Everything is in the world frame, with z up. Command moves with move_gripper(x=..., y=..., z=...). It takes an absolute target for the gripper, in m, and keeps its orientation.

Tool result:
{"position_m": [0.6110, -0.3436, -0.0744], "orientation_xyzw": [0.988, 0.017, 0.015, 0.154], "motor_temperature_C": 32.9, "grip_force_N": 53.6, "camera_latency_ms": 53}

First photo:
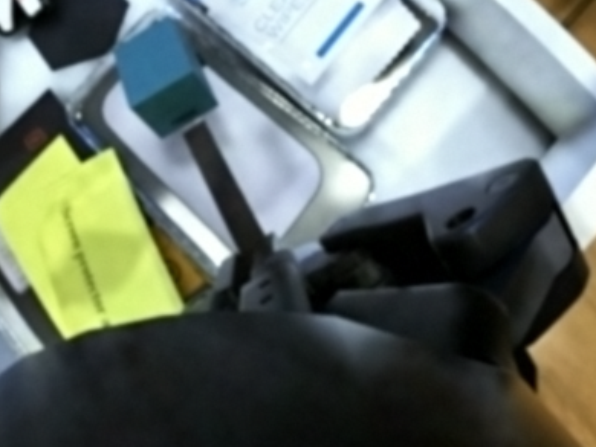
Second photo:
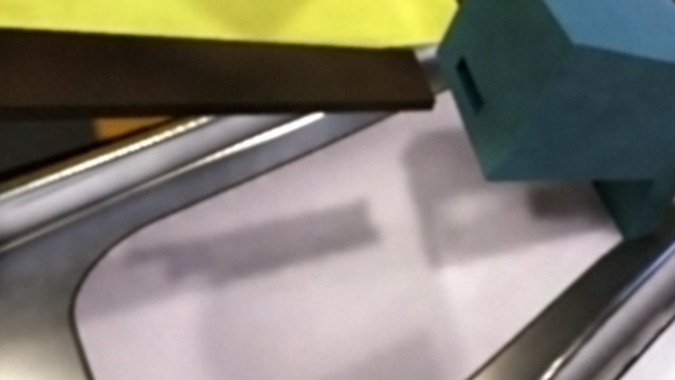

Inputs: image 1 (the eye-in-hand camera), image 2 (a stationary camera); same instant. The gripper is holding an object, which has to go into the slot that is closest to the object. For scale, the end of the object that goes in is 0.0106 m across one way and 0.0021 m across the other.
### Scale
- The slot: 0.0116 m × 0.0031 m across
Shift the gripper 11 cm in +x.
move_gripper(x=0.7210, y=-0.3436, z=-0.0744)
